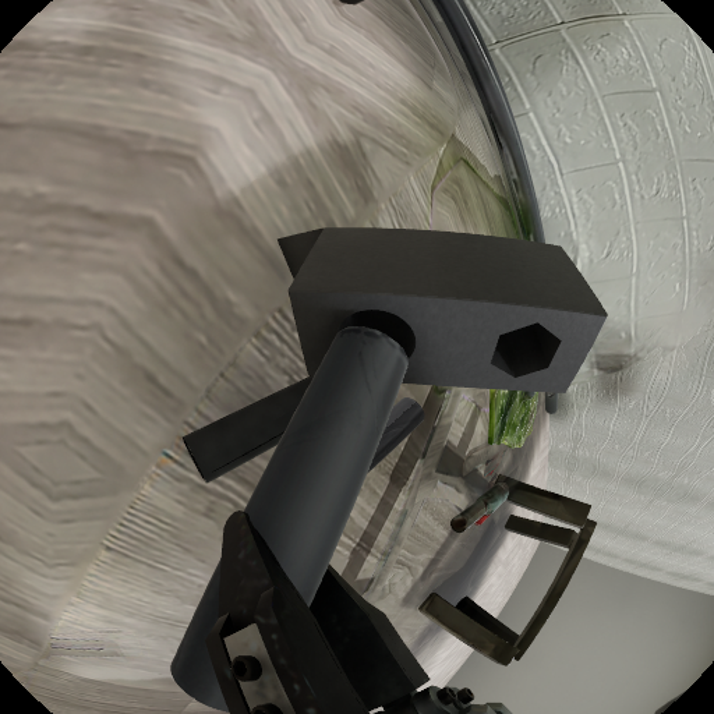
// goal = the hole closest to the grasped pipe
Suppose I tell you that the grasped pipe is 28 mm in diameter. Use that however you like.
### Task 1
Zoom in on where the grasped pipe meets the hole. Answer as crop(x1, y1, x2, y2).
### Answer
crop(130, 200, 550, 620)
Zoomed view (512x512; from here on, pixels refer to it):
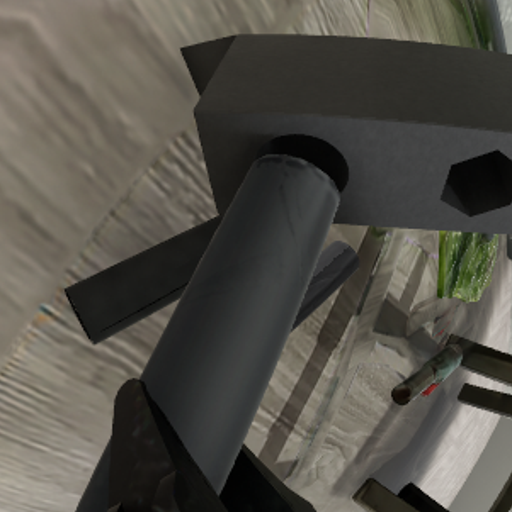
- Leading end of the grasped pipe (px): (294, 186)
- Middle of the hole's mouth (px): (300, 172)
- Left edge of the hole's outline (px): (252, 164)
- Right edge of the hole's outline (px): (348, 180)
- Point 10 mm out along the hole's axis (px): (296, 196)
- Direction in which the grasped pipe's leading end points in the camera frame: [0.37, -0.77, 0.53]
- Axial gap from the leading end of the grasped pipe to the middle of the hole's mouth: 0.5 cm
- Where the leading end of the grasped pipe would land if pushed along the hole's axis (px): (296, 175)
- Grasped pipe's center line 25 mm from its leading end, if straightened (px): (282, 255)
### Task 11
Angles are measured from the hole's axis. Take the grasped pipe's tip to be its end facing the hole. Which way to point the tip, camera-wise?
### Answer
Away from the camera.
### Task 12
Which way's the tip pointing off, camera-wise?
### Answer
Toward the camera.
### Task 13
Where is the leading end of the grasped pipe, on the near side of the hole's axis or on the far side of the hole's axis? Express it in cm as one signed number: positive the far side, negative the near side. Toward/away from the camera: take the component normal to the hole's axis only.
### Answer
+0.1
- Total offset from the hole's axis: 0.2 cm
